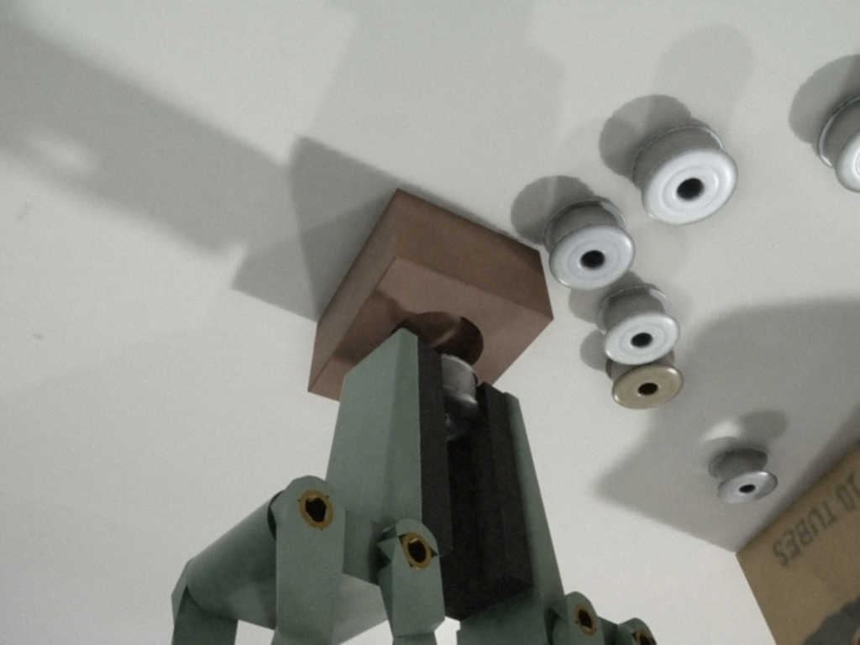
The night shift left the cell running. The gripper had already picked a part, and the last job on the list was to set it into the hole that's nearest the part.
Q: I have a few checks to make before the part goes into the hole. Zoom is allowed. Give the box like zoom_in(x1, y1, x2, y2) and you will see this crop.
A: zoom_in(350, 280, 520, 450)
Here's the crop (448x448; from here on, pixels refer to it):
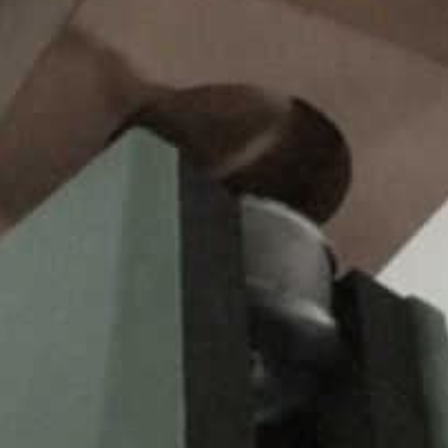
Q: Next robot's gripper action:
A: Shift the part 3.6 mm to the near side. Then push it straight in.
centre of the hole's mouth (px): (225, 175)
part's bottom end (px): (220, 266)
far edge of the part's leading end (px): (222, 338)
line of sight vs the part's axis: 49 degrees
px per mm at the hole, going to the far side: 7.1
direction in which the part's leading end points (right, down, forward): [-0.02, -0.70, 0.71]
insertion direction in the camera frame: [-0.02, -0.70, 0.71]
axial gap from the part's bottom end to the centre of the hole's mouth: 8.5 mm
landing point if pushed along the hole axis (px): (218, 200)
